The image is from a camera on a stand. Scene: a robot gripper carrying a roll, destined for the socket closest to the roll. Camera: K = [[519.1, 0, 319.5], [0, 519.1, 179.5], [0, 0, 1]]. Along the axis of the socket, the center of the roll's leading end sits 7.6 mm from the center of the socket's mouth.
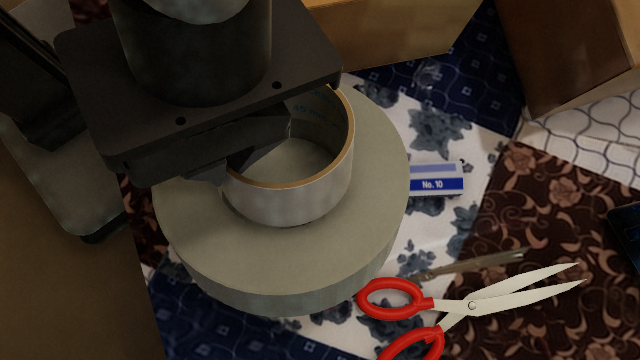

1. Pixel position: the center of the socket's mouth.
(281, 168)
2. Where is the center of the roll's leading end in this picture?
(285, 166)
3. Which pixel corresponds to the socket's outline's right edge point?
(346, 161)
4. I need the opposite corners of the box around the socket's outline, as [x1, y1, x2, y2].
[215, 116, 346, 228]
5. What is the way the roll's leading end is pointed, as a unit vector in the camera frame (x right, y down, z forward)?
[0.01, 0.50, 0.86]
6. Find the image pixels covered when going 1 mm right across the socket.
1.6
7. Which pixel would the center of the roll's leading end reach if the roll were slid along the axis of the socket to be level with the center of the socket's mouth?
(286, 172)
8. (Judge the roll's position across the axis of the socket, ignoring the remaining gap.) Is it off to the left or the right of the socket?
right
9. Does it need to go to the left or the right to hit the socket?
left
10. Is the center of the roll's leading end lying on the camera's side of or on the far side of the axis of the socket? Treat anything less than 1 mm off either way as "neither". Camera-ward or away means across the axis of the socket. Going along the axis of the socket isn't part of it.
camera's side
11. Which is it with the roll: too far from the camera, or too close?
Too close to the camera, 3.3 mm.
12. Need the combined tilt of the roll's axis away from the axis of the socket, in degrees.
1°
